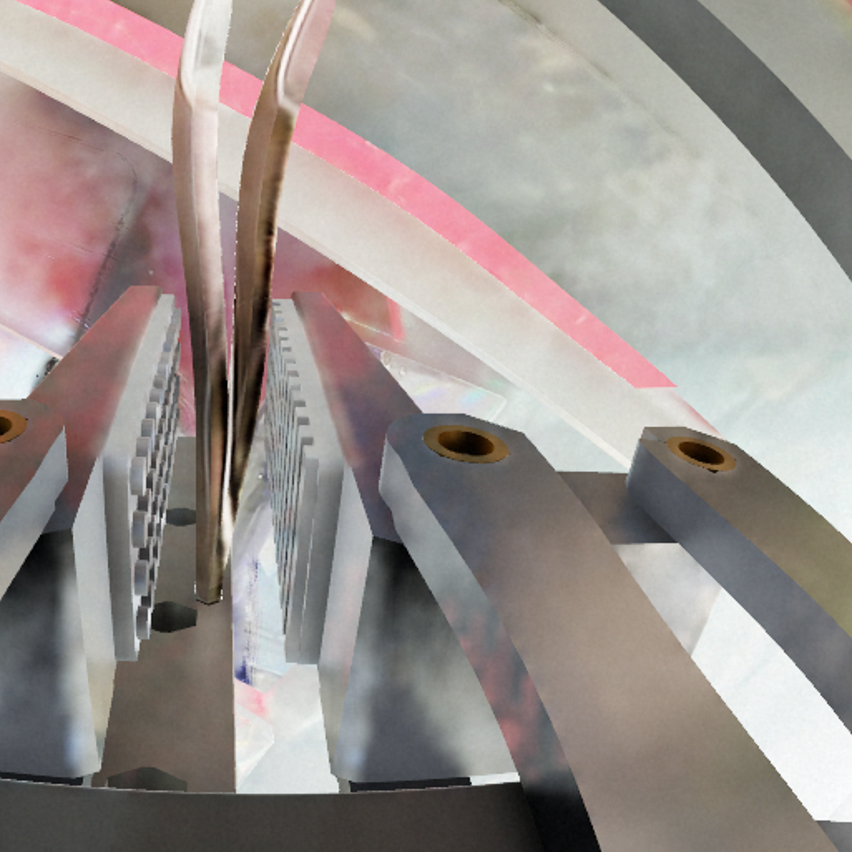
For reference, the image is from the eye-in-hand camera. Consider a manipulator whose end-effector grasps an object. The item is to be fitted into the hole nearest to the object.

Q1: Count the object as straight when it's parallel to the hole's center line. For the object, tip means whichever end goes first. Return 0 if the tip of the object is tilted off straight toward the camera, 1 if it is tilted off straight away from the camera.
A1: 1
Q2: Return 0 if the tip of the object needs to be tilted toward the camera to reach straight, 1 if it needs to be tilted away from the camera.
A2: 0
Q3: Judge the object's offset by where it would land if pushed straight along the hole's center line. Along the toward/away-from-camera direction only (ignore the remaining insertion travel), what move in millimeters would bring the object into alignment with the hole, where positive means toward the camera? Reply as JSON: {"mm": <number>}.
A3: {"mm": 5.2}
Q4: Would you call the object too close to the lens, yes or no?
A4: No
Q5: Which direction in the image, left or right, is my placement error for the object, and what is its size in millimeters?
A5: Right, 7.1 mm
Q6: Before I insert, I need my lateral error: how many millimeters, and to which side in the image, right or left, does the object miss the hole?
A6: 7.1 mm, right
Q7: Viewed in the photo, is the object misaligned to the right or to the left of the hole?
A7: Right
